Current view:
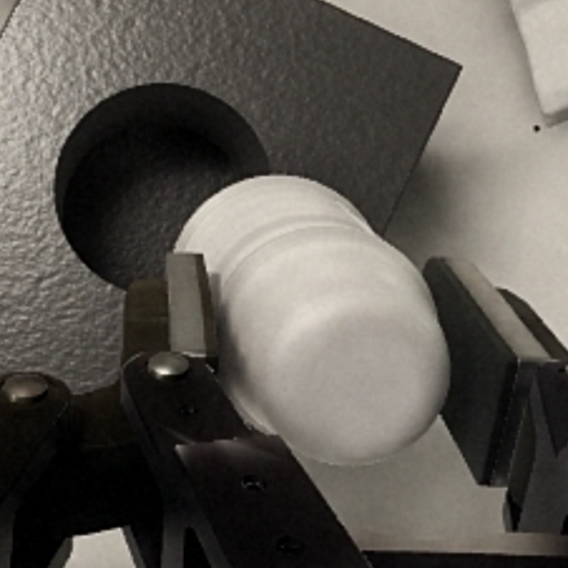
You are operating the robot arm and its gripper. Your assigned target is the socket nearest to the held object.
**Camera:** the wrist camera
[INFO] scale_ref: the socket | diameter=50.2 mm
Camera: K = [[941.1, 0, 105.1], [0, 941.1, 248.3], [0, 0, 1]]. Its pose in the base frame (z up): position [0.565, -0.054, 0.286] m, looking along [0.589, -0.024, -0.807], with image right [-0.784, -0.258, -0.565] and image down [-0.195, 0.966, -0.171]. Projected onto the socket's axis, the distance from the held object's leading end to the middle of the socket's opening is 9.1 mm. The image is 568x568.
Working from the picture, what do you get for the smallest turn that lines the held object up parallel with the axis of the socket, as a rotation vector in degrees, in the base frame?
[14, 4, 10]
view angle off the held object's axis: 14.6°
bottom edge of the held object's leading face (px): x=271, y=382
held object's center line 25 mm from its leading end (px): x=295, y=306

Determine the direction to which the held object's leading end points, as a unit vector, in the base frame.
[0.60, -0.19, -0.78]
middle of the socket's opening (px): x=163, y=188
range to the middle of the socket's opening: 21.6 cm

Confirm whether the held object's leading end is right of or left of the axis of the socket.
right

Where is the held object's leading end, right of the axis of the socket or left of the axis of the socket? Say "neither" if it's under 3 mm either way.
right

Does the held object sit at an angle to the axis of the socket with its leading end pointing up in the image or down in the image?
up
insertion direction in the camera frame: [0.01, 0.14, 0.99]
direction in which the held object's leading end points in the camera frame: [0.02, -0.17, 0.99]

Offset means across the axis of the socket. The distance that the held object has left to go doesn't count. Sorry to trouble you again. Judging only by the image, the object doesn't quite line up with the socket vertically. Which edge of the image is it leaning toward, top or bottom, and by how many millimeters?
Bottom, 22 mm

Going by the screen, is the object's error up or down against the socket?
The error is down on the screen.
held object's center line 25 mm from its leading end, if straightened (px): x=296, y=266
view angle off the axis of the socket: 11.8°
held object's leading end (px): x=274, y=280
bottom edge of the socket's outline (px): x=163, y=297
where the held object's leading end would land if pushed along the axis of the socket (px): x=267, y=284

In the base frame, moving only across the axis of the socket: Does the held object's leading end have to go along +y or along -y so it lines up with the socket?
-y
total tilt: 17.4°
